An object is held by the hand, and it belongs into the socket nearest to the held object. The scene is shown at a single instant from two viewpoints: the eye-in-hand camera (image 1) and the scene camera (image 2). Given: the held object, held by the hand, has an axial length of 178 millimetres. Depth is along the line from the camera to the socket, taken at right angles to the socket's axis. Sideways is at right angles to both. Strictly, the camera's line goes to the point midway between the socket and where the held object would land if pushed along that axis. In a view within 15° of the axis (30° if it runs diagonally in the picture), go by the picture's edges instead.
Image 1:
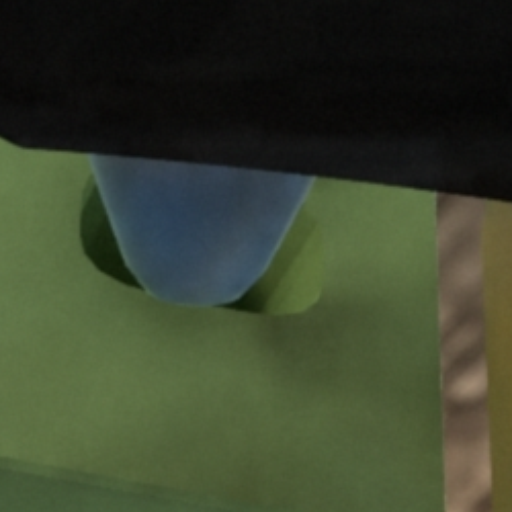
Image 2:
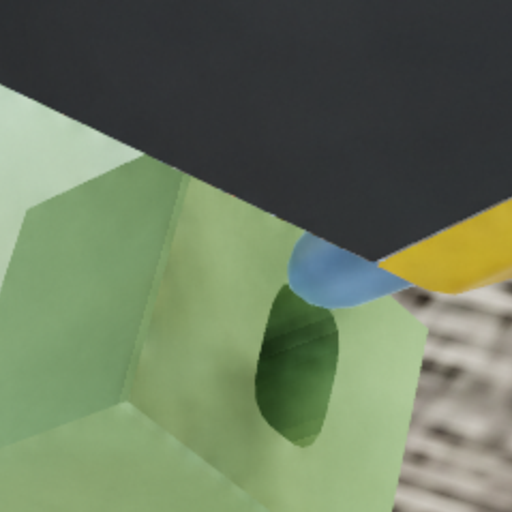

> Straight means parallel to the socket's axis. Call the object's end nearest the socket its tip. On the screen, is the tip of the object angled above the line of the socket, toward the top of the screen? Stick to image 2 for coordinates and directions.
No

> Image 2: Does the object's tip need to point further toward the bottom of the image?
No

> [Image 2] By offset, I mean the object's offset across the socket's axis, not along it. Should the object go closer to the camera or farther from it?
Farther

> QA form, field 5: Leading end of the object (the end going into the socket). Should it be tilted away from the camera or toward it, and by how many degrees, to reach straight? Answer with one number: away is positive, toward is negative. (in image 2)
13°

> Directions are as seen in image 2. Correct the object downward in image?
Yes

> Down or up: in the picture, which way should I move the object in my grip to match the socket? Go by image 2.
down

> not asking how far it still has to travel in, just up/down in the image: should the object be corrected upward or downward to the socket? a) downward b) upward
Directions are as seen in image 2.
a
